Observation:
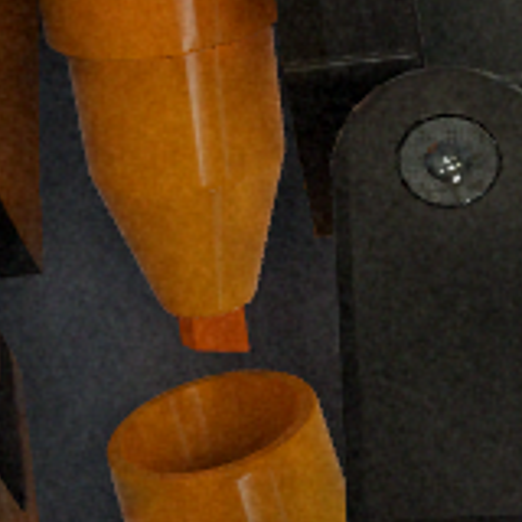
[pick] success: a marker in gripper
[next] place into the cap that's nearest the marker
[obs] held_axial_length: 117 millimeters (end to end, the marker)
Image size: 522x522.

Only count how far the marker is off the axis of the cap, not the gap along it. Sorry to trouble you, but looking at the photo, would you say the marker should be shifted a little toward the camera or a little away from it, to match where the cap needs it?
toward
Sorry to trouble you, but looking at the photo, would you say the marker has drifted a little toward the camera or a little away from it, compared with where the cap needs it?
away
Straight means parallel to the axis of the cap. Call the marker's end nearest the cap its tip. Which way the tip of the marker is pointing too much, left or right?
It points too much to the left.
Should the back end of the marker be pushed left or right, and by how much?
Left, 7.0°
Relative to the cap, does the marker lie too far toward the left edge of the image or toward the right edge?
It lies too far toward the right edge.
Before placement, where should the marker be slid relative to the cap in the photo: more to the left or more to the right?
It should be slid more to the left.
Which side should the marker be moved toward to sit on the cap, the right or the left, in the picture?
left
